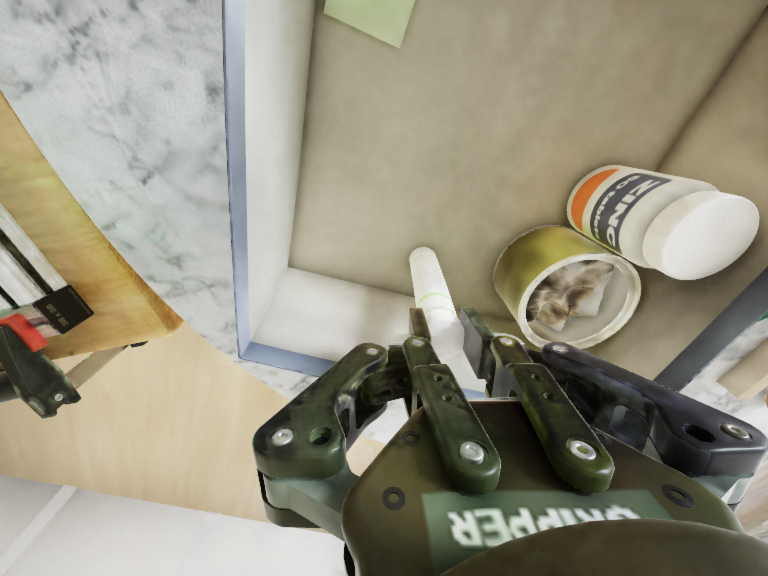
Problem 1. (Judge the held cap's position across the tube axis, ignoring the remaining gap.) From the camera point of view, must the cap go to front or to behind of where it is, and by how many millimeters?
To behind, 2.8 mm
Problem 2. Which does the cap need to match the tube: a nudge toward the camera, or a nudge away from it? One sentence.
It needs a nudge away from the camera.
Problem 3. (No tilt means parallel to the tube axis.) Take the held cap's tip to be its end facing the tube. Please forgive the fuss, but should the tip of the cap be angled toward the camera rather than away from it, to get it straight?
Yes
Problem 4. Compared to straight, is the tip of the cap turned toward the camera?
No
